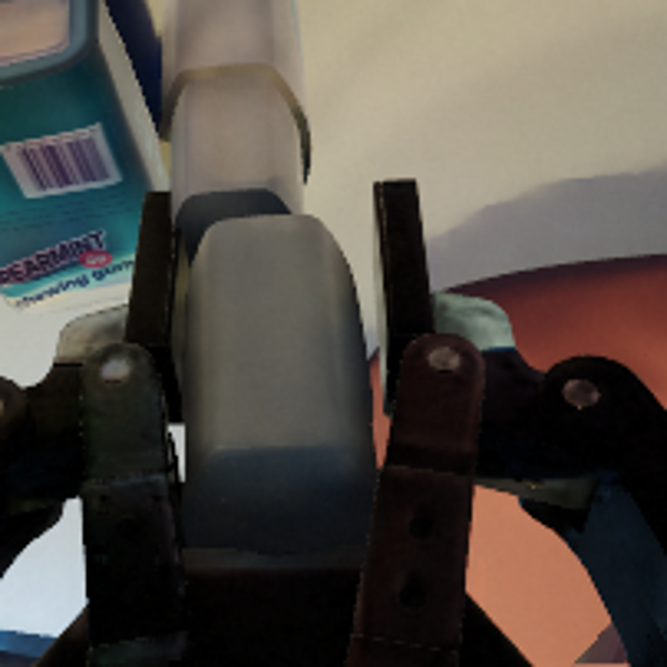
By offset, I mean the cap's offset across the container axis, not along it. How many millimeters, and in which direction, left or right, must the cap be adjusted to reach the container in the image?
5 mm, left
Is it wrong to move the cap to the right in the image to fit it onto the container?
Yes
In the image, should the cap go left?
Yes
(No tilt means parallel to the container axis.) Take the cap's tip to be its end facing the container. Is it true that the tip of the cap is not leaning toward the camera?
Yes
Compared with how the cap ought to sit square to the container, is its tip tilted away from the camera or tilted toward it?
Away from the camera
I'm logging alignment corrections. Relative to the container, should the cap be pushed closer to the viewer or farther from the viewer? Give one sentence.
It should be pushed farther from the viewer.
